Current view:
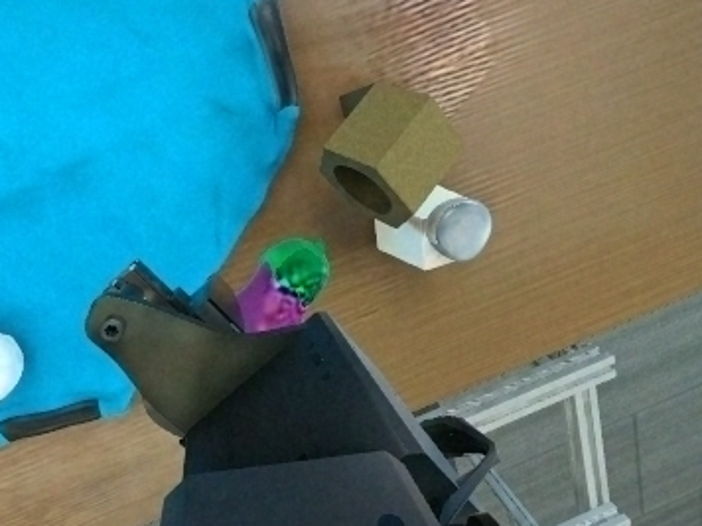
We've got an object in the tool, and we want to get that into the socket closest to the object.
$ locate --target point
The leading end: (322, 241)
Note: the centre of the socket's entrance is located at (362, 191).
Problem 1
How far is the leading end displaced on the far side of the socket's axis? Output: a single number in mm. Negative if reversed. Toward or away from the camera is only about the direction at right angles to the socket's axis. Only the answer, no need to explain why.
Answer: 5

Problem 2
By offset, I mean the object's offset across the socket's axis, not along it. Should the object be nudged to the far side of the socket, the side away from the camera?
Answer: No

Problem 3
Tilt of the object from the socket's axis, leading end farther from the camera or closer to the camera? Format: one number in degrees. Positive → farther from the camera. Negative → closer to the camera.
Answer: -1
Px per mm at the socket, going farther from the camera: 0.9
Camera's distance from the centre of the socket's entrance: 16.5 cm

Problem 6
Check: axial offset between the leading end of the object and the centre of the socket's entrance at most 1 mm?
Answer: No
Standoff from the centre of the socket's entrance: 26 mm
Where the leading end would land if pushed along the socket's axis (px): (359, 194)
